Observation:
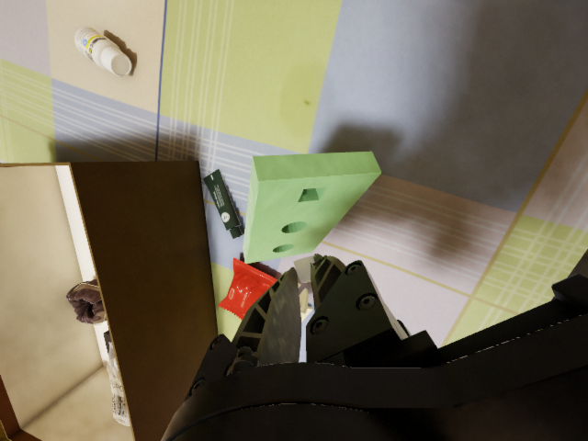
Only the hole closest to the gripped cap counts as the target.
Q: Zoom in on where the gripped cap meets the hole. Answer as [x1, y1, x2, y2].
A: [240, 200, 340, 300]
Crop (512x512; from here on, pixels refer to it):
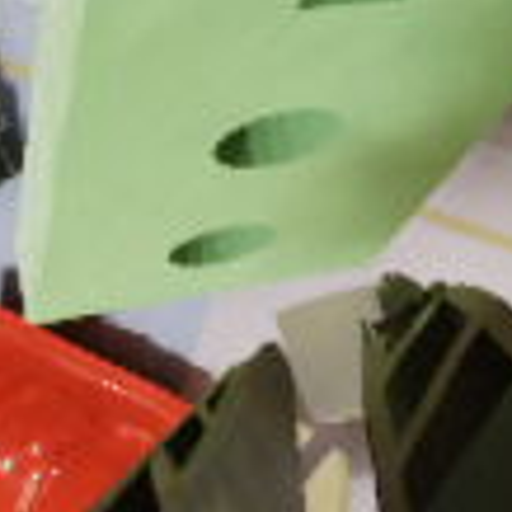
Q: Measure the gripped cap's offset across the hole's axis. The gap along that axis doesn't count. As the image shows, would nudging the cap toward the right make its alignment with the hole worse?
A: Yes
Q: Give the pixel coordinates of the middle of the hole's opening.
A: (279, 139)
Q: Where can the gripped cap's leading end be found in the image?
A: (334, 299)
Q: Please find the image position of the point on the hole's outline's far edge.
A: (286, 162)
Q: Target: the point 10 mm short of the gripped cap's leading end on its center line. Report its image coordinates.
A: (356, 380)
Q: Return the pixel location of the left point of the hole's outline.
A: (213, 157)
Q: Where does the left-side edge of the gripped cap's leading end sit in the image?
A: (273, 315)
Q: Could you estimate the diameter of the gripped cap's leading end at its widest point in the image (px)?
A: 126 px
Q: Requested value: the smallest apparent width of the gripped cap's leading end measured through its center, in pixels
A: 13 px
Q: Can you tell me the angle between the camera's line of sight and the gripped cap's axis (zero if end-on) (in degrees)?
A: 84.2°
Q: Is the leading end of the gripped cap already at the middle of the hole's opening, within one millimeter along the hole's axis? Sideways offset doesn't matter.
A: No
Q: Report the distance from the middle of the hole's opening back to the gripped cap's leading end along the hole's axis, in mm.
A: 21.4 mm
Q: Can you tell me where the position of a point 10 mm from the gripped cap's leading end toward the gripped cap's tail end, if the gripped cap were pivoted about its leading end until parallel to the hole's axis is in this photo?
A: (356, 379)
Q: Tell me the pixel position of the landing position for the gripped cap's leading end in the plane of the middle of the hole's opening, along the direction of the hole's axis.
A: (292, 141)
